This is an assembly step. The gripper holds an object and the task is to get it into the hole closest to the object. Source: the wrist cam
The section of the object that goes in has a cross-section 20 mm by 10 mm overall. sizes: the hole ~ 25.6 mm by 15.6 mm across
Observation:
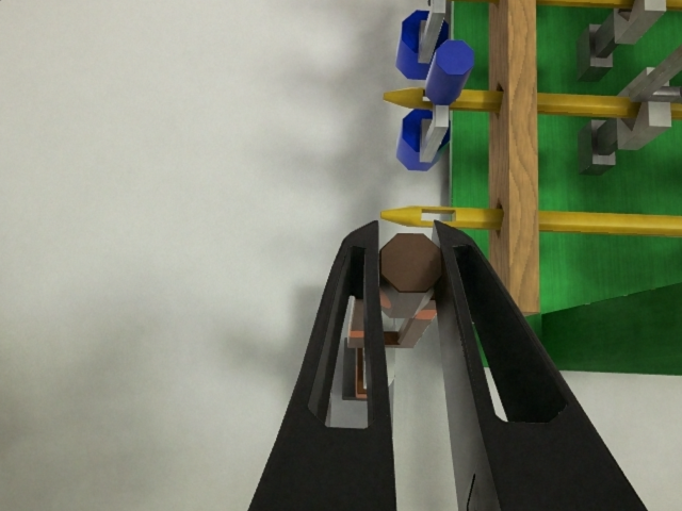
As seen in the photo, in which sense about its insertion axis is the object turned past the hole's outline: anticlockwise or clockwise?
anticlockwise

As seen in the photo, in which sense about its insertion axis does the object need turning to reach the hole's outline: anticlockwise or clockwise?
clockwise

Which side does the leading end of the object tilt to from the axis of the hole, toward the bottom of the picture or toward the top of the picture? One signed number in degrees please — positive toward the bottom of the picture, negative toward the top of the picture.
10

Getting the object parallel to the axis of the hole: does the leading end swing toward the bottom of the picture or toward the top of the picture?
up

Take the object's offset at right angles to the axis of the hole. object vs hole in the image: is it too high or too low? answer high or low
low

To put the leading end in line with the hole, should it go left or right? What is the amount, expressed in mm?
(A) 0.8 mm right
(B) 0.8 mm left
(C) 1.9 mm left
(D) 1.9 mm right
C

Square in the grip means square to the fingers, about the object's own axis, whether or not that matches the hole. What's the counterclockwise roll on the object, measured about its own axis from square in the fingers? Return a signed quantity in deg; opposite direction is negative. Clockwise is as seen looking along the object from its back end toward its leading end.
1

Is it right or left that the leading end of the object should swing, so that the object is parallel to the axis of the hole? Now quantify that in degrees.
right, 1 degree

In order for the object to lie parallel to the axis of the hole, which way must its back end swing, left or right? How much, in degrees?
left, 1 degree

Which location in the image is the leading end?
(368, 372)

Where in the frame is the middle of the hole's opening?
(361, 369)

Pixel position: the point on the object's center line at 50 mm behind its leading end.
(378, 347)

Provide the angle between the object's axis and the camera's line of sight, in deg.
10 degrees

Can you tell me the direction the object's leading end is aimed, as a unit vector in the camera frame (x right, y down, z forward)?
[-0.02, 0.34, 0.94]

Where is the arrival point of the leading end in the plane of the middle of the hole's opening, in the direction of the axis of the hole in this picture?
(366, 372)

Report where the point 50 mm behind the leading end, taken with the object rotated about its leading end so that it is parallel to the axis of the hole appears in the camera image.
(377, 375)

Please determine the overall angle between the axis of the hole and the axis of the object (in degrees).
10 degrees
